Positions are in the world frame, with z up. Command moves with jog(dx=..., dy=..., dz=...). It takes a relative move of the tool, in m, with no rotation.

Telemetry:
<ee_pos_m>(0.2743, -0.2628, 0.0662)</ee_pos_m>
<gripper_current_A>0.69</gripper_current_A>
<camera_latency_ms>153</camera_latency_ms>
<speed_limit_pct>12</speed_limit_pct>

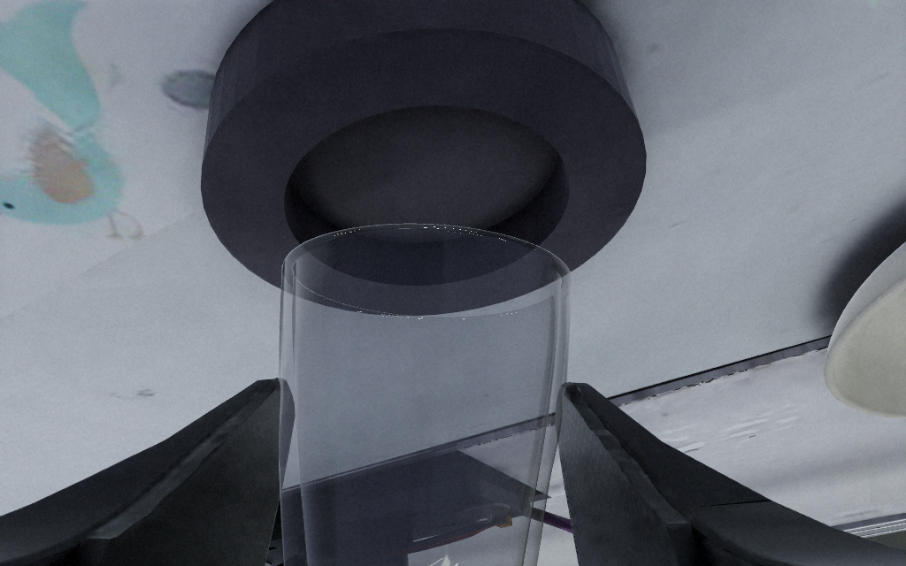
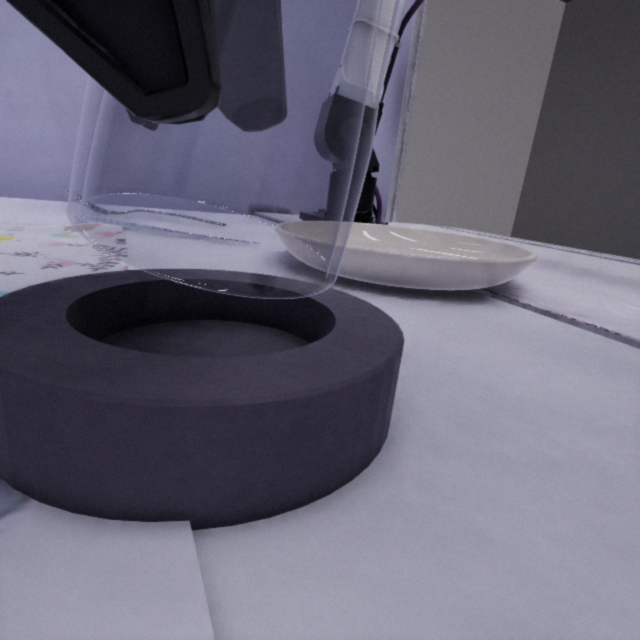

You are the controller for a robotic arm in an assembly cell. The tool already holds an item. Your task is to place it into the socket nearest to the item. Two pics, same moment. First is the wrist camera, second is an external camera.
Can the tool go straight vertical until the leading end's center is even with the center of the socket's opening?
jog(dx=0.0000, dy=0.0000, dz=-0.0182)

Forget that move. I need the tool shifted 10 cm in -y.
jog(dx=0.0000, dy=-0.1000, dz=0.0000)

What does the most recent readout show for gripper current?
0.69 A
